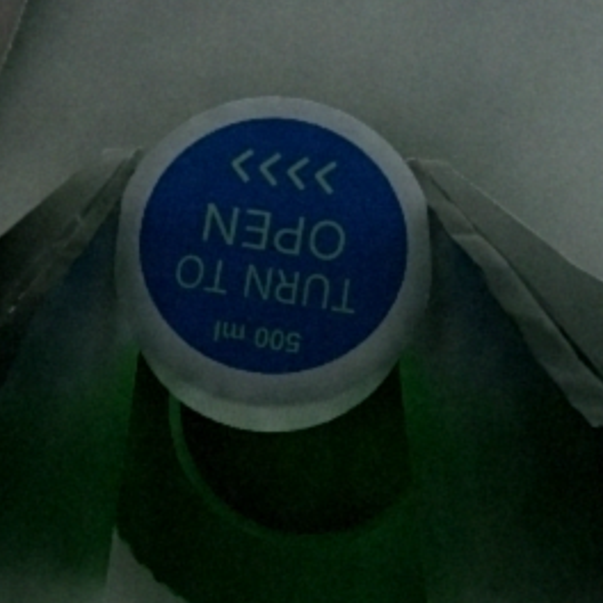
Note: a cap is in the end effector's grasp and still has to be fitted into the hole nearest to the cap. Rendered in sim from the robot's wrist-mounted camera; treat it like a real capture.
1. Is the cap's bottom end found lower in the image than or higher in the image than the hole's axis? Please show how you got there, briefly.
Leading end at (270, 287), hole at (304, 407)
Gap along the axis ≈ 14.0 mm
Pushed straight in, it lands at (276, 295)
Its miss has a component of 111.4 px up in the image
Scale that way ≈ 8.55 px/mm
Offset = 111.4 / 8.55 = 13.0 mm
So: Higher
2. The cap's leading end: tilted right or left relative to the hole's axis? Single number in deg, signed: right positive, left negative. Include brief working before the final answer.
Leading end at (270, 287)
10 mm back along its center line: (272, 261)
If it were straight, that would be at (265, 280)
The difference has a component of 6.6 px right
At about 10.37 px/mm, that's 6.6 / 10.37 = 0.6 mm
Its rear end leans asin(0.6 / 10) = 3° that way, so its leading end points left
So: -3
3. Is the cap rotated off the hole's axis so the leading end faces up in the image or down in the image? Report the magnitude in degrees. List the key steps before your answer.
Leading end at (270, 287)
10 mm back along its center line: (272, 261)
If it were straight, that would be at (265, 280)
The difference has a component of 19.4 px up in the image
At about 10.33 px/mm, that's 19.4 / 10.33 = 1.9 mm
Its rear end leans asin(1.9 / 10) = 11° that way, so its leading end points down in the image
So: 11° down
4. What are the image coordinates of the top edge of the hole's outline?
(303, 270)
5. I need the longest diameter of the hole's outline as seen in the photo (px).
278
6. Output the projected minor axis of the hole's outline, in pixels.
272
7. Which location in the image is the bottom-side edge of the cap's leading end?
(271, 432)
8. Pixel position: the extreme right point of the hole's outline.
(444, 407)
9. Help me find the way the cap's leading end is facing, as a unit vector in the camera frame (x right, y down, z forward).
[0.03, 0.28, 0.96]
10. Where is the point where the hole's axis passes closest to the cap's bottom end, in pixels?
(302, 412)
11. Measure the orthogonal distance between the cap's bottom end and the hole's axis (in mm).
13.4
